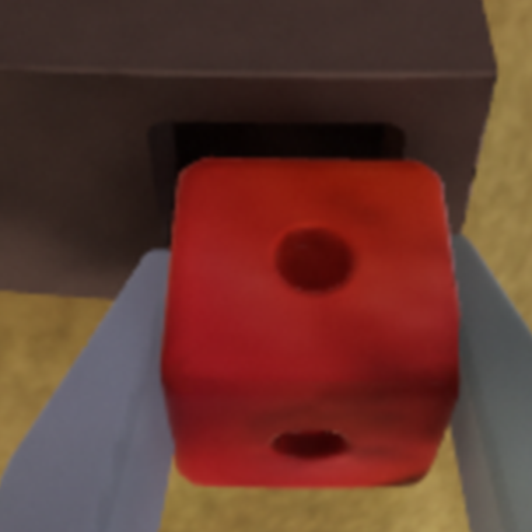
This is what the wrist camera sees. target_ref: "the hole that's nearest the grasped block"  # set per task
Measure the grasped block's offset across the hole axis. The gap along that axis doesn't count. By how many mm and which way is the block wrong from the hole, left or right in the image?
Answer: 4.1 mm right
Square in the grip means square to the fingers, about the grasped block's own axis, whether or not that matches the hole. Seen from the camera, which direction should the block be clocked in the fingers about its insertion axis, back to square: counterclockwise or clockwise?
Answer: counterclockwise
